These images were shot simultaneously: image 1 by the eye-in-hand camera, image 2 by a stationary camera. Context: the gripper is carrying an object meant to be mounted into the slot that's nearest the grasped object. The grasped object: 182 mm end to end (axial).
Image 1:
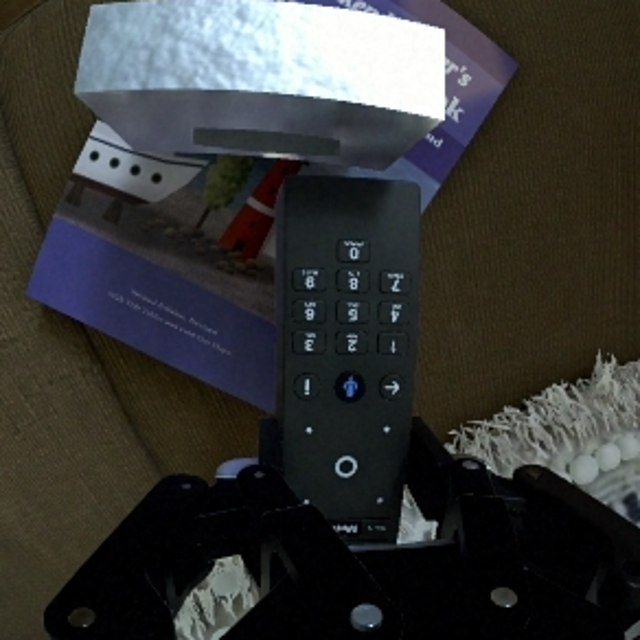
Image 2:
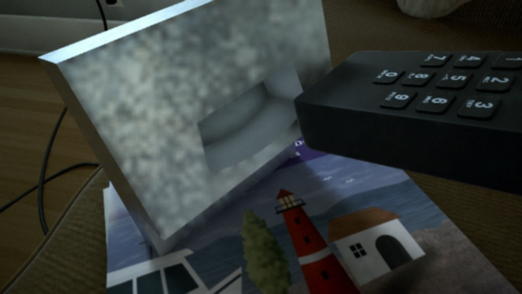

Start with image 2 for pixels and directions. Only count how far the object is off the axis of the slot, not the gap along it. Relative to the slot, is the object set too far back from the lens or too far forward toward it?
Too far back from the lens, 25 mm.
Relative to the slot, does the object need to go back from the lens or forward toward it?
Forward toward the lens, 25 mm.
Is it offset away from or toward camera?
Away
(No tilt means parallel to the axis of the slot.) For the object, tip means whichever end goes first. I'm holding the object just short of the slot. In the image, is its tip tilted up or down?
Down
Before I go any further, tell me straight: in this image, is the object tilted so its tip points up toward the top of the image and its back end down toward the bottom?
No
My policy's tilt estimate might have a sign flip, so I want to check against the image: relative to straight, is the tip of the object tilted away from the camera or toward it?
The tip is tilted toward the camera.
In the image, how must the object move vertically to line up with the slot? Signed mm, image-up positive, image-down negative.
-13 mm
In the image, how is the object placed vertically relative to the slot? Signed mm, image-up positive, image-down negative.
+13 mm
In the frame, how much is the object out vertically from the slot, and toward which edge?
13 mm, toward the top edge
